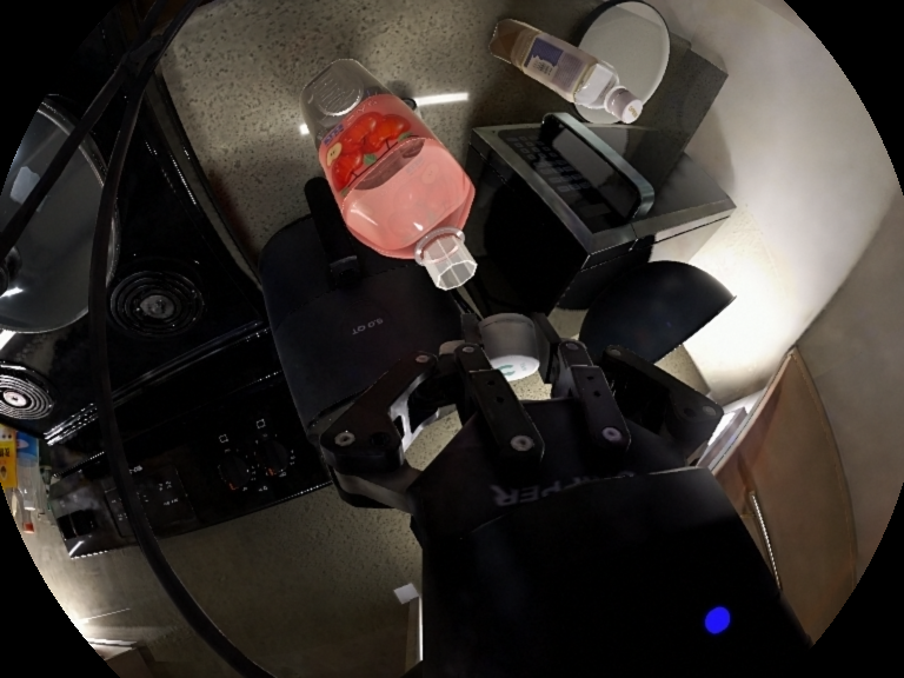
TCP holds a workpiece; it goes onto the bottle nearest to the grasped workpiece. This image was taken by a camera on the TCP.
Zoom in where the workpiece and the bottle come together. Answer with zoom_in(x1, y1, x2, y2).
zoom_in(380, 210, 570, 400)
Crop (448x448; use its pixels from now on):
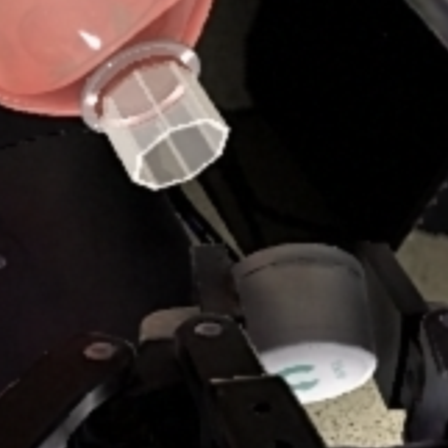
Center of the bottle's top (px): [181, 155]
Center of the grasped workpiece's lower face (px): [293, 282]
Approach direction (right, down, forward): [-0.44, -0.83, 0.34]
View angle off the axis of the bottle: 61°
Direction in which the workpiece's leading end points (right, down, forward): [-0.04, -0.86, 0.51]
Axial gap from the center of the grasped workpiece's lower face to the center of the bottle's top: 41 mm
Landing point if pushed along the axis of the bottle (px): [206, 142]
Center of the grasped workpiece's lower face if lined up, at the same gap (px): [266, 296]
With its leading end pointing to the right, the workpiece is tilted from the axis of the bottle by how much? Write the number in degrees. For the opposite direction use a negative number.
20
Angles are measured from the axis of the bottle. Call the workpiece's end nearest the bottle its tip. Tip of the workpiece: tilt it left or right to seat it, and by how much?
Left by 20°
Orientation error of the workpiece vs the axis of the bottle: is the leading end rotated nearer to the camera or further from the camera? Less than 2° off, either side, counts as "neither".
Further
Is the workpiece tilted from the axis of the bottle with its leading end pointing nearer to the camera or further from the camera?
Further
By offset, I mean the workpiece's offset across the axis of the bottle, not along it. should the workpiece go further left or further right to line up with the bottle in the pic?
further left
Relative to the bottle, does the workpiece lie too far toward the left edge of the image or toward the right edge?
It lies too far toward the right edge.
